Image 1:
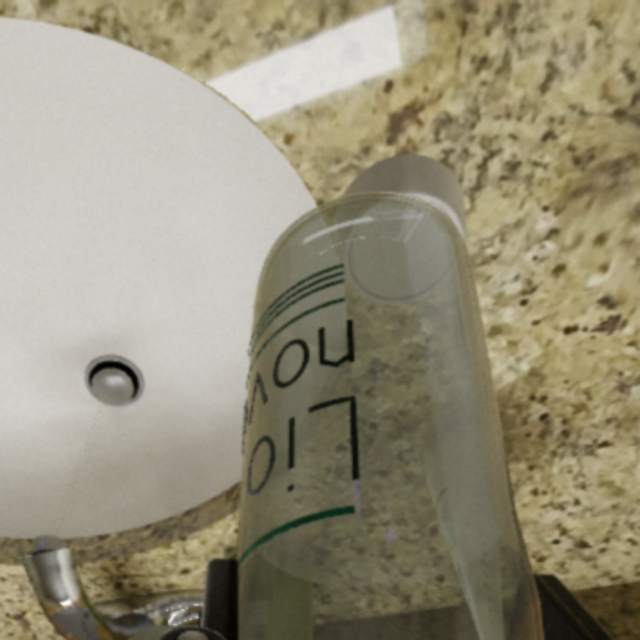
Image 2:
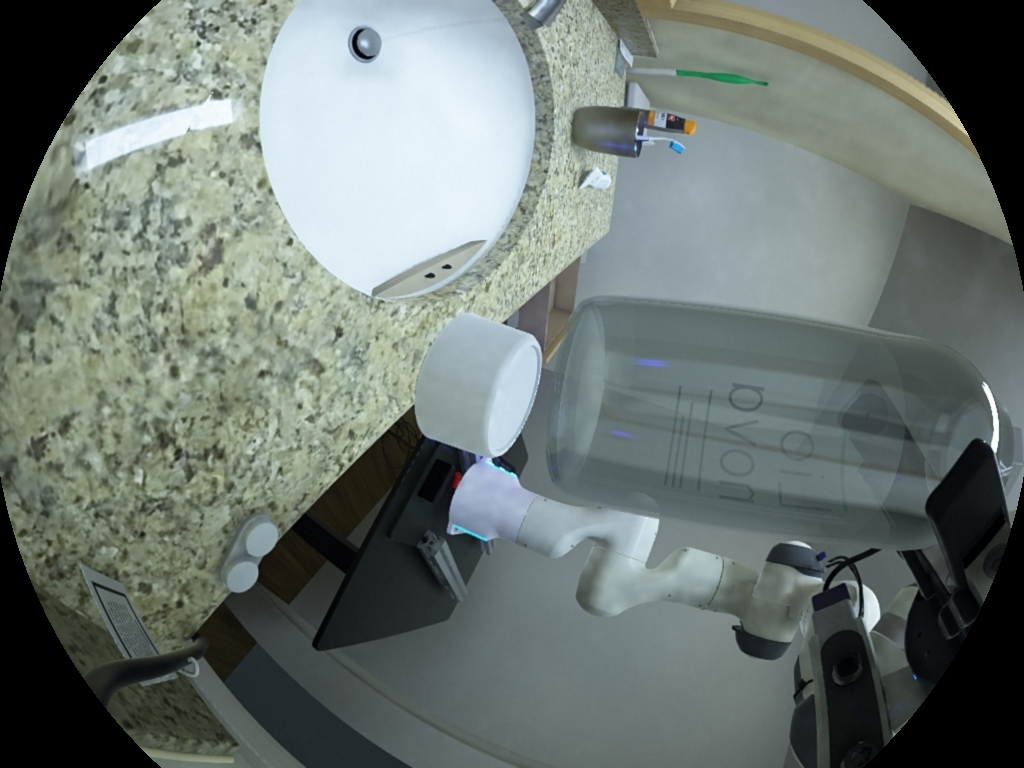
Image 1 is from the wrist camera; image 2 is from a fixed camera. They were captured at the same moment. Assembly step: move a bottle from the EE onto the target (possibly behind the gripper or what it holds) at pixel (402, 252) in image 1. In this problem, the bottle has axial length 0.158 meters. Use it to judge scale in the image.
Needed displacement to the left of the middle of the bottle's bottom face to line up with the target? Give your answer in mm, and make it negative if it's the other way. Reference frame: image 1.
-11.9
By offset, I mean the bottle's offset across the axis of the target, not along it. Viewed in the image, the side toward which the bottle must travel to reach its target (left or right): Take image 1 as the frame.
Right
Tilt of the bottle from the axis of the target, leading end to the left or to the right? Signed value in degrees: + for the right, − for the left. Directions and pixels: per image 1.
+1
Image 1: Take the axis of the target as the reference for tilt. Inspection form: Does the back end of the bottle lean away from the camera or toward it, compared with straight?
The back end leans 11° away from the camera.
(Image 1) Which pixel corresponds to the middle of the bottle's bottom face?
(360, 282)
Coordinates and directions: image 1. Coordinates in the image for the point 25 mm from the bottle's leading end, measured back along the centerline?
(363, 348)
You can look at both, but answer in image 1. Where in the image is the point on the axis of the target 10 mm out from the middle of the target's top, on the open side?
(405, 270)
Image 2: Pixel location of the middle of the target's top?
(518, 399)
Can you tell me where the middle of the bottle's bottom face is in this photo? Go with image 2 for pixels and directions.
(577, 394)
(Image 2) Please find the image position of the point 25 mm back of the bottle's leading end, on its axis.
(667, 408)
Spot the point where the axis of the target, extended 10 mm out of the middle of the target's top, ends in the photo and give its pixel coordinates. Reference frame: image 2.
(554, 411)
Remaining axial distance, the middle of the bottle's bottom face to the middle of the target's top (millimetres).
12.8 mm
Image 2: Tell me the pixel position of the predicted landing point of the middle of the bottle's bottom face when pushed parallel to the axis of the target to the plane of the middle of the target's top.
(535, 381)
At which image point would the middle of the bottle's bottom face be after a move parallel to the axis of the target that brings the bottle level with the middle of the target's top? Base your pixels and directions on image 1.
(358, 259)
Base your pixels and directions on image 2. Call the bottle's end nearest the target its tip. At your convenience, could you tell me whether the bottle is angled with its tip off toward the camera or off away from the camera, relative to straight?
Away
